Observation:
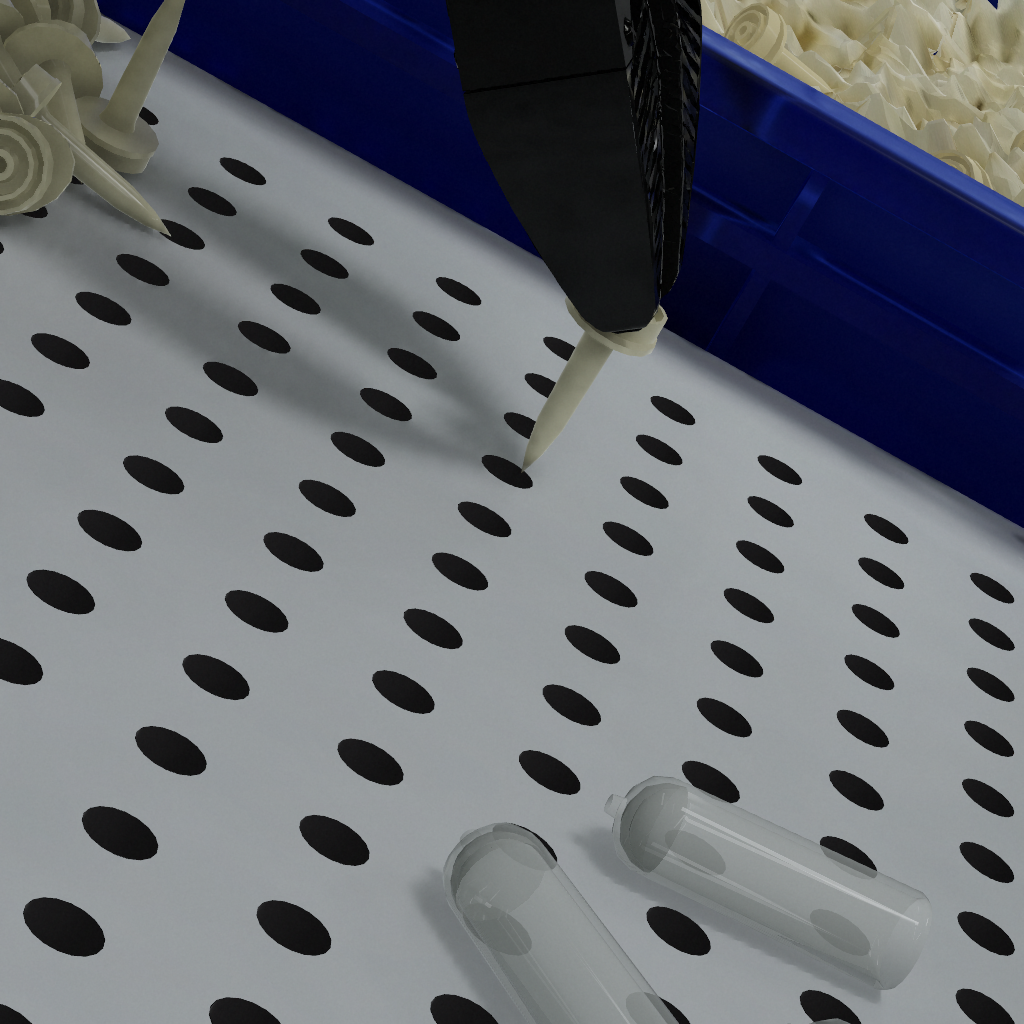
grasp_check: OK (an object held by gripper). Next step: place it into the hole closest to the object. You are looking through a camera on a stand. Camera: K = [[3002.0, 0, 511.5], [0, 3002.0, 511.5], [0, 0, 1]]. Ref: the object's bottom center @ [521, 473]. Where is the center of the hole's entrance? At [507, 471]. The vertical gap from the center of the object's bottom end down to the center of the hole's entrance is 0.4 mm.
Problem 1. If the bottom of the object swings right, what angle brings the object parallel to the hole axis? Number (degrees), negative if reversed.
+0.7
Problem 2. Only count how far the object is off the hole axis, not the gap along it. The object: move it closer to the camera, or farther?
Closer
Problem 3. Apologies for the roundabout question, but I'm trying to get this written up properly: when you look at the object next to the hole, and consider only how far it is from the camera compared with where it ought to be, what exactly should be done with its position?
Move it closer to the camera
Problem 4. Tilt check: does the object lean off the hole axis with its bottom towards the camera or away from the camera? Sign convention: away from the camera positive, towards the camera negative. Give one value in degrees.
+0.6
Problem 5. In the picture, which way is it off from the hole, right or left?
right
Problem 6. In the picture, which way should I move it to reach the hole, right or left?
left
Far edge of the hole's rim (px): [512, 462]
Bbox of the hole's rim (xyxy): [481, 455, 532, 488]
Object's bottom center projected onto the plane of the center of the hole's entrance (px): [520, 474]
